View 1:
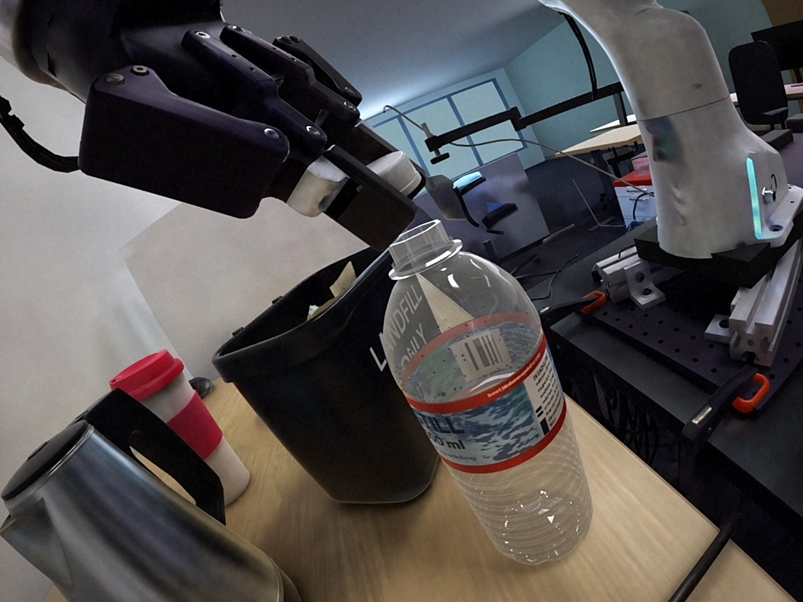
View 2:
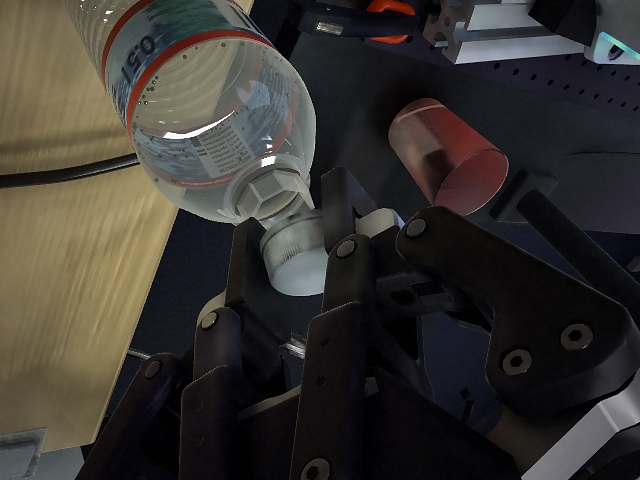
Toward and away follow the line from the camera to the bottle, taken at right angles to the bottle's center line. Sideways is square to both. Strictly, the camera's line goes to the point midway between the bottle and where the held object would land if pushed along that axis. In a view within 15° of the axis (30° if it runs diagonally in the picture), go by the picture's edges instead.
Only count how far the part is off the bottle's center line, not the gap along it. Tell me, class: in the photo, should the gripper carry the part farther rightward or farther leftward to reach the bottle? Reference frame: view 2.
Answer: It should carry it farther leftward.

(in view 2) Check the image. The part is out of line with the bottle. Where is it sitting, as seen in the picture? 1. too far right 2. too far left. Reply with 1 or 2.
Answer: 1

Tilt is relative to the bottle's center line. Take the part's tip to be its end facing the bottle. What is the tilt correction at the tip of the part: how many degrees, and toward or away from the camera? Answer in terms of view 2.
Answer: 5° away from the camera

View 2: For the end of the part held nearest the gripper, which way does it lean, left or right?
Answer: left

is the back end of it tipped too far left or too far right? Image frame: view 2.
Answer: left

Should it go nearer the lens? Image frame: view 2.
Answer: No

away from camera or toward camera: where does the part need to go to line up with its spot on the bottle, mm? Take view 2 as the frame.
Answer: away from camera, 4.4 mm
